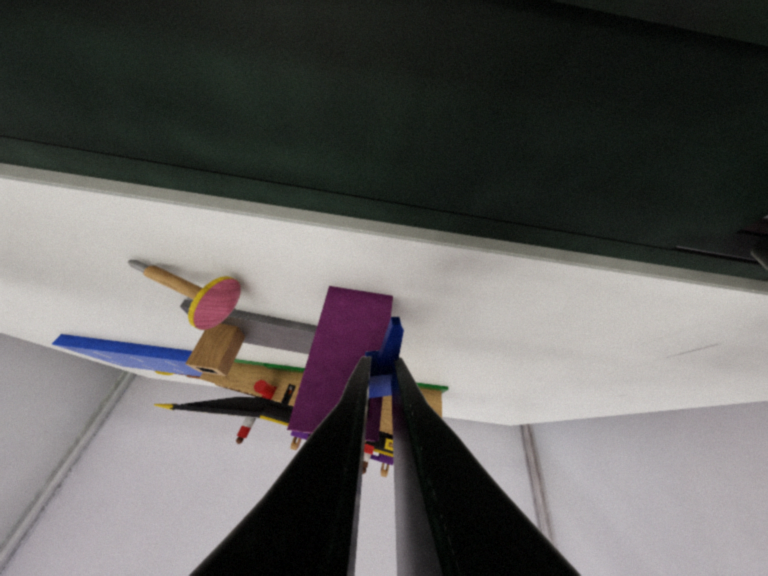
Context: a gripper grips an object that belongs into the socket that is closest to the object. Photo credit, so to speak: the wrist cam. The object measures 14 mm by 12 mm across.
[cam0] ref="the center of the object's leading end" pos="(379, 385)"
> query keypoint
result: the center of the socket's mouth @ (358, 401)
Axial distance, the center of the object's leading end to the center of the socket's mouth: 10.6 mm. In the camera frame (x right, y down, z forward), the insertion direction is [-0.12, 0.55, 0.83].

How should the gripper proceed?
Swing the object's back end 4° right and 10° down in the image, pivoting on its leading end. Roll it 13° clockwise, as seen from its back end. Shift the object 1.07 cm left and 0.66 cm down in the image. Then slide it straight in.

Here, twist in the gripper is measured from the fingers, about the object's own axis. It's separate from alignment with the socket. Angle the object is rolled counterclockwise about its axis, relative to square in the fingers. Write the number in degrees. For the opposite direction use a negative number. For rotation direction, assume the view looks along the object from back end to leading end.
9
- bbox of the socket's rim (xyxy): [340, 385, 374, 418]
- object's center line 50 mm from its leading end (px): (383, 334)
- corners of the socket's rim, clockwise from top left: (346, 385), (374, 389), (371, 418), (340, 414)
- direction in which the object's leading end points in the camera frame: [-0.04, 0.69, 0.73]
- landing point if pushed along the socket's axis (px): (378, 388)
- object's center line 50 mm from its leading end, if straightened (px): (394, 356)
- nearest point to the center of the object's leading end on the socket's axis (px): (358, 398)
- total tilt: 11°
